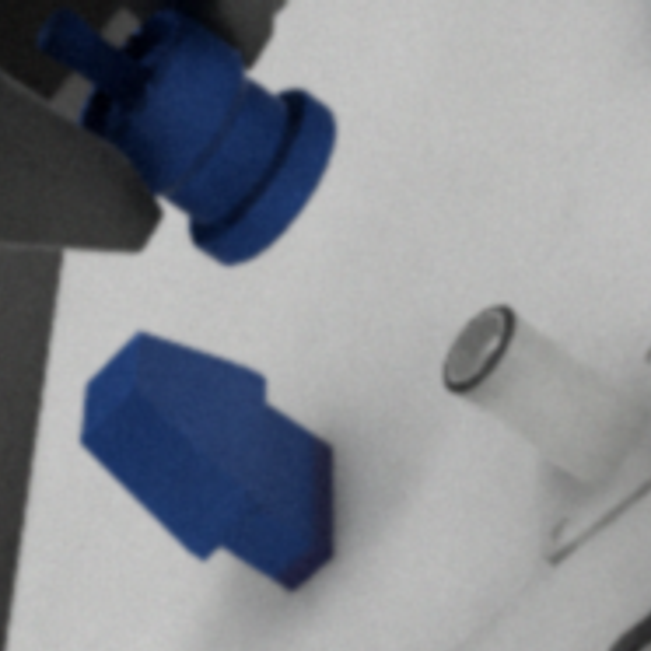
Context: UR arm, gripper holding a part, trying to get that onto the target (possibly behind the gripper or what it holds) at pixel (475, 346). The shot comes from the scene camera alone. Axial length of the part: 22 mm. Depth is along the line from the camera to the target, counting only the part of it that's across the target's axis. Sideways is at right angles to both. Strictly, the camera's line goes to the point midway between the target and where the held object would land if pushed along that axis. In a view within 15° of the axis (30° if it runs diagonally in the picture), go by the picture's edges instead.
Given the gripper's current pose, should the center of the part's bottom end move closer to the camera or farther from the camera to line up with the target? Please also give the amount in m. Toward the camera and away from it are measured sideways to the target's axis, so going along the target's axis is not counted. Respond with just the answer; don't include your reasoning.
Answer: 0.0075 m farther

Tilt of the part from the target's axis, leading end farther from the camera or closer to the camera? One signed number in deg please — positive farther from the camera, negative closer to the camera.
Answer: +1
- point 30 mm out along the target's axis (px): (194, 149)
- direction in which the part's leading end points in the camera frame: [0.79, 0.47, 0.40]
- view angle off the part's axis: 69°
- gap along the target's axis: 0.0250 m
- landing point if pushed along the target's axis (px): (516, 357)
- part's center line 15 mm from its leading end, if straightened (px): (124, 80)
